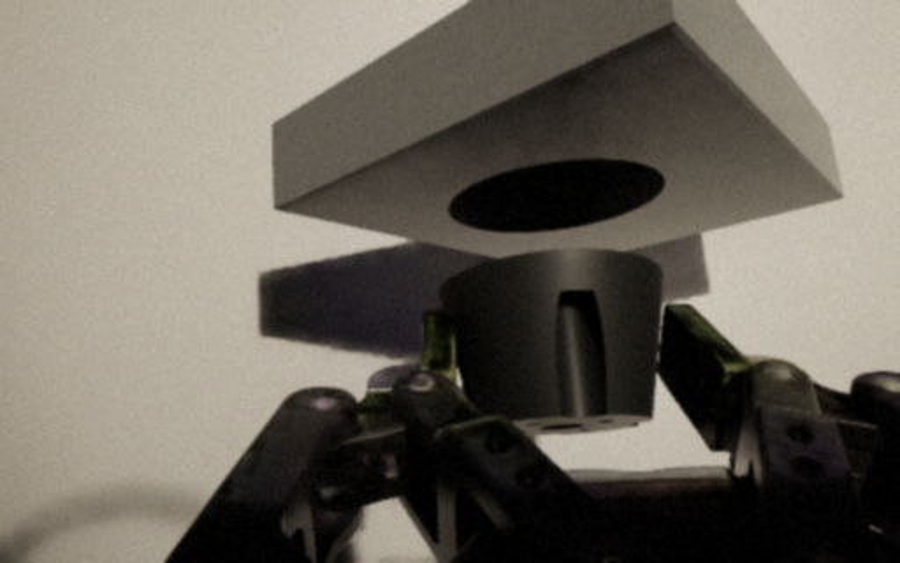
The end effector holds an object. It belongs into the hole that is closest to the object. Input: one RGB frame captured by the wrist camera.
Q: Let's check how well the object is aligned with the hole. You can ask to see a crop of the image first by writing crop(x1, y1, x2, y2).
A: crop(310, 123, 750, 563)
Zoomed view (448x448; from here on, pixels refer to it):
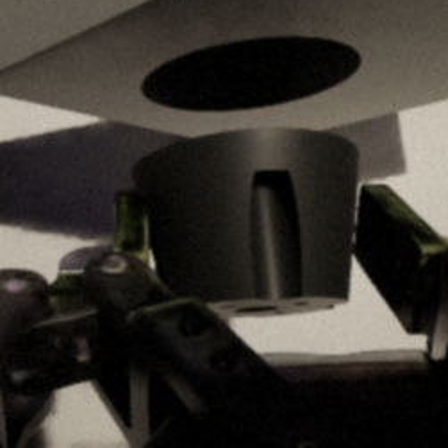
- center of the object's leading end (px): [242, 170]
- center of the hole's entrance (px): [248, 80]
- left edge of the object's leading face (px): [132, 182]
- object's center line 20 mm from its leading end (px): [249, 241]
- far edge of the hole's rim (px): [250, 108]
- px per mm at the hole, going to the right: 3.4
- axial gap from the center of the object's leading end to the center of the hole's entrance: 28.7 mm
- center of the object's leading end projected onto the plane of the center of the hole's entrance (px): [231, 72]

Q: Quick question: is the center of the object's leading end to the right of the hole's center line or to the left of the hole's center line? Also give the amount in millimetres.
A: left, 4.6 mm

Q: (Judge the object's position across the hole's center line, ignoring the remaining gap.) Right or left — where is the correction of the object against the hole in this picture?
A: Right

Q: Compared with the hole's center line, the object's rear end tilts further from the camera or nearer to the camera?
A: nearer

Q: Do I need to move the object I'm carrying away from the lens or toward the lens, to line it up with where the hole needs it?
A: I need to move it away from the lens.

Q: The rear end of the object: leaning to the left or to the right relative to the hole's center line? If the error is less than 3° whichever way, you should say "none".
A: none
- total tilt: 8°
